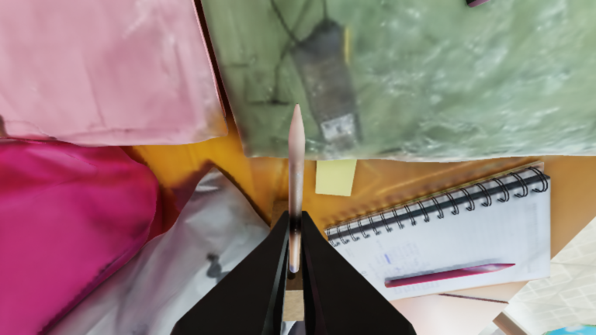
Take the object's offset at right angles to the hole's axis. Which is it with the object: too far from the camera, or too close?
Too far from the camera, 2.6 mm.

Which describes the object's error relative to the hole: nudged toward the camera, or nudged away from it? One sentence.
It's nudged away from the camera.

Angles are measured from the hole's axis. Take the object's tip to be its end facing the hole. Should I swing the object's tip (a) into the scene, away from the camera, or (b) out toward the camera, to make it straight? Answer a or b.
b

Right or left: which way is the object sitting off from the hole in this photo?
right

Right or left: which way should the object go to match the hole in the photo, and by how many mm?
Left, 2.3 mm
